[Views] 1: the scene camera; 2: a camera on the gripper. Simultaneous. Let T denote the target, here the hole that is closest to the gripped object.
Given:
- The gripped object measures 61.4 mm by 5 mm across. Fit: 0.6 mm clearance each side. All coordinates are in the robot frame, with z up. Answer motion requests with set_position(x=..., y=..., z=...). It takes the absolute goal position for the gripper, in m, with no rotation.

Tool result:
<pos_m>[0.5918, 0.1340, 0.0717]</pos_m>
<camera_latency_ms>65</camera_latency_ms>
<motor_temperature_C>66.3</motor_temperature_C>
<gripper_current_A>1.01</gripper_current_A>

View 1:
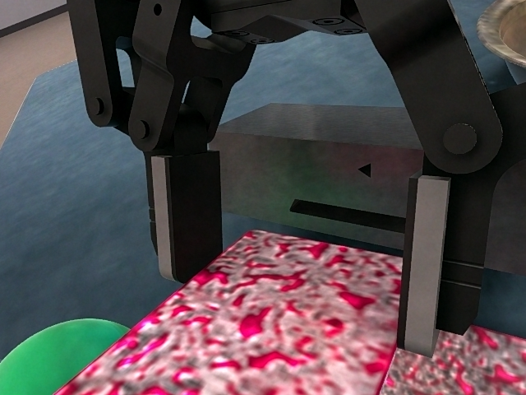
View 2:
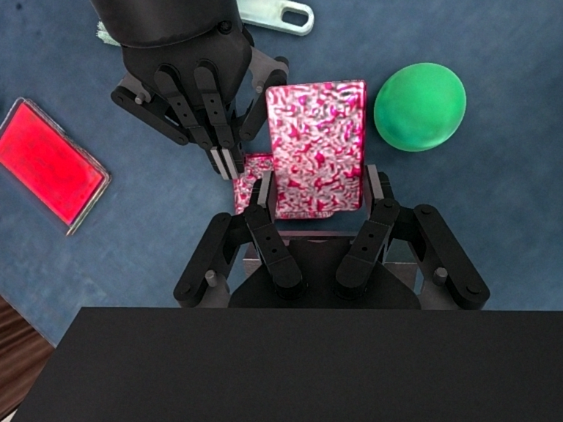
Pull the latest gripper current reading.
1.01 A
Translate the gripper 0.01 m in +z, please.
set_position(x=0.5918, y=0.1340, z=0.0817)
